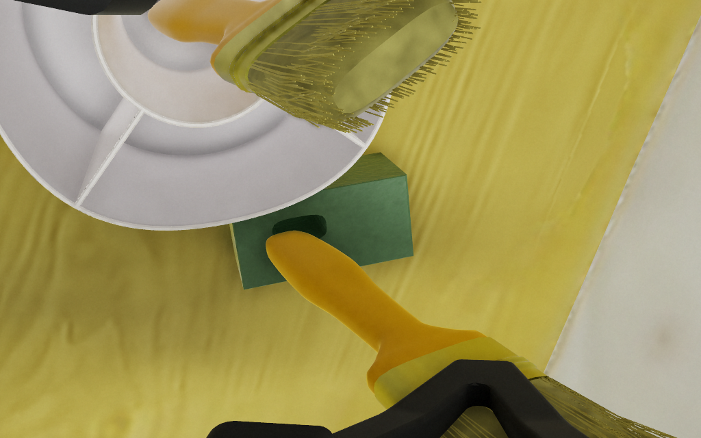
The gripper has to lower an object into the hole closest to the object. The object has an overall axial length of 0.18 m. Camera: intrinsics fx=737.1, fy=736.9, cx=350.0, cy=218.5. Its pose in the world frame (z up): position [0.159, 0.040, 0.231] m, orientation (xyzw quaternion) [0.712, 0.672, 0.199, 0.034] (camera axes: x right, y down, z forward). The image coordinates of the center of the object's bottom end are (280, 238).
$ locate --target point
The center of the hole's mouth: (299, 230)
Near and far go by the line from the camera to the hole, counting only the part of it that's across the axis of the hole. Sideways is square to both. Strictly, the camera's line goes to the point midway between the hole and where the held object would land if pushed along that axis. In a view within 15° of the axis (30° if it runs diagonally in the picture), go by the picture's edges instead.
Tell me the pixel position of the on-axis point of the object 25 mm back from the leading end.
(304, 258)

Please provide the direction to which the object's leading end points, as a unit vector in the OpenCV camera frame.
[-0.43, -0.27, 0.86]

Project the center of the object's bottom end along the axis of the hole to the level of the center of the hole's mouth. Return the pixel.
(277, 232)

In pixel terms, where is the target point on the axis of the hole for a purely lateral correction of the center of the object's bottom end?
(303, 236)

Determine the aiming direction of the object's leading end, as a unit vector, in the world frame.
[0.03, -0.21, -0.98]

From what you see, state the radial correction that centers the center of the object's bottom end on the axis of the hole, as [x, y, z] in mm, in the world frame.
[-0.2, 8.9, 0.0]

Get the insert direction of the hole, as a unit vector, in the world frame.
[0.00, 0.00, -1.00]

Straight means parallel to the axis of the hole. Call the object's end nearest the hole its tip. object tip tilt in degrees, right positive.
-12

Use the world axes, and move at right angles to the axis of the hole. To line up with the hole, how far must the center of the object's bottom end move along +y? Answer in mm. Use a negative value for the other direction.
+8.9
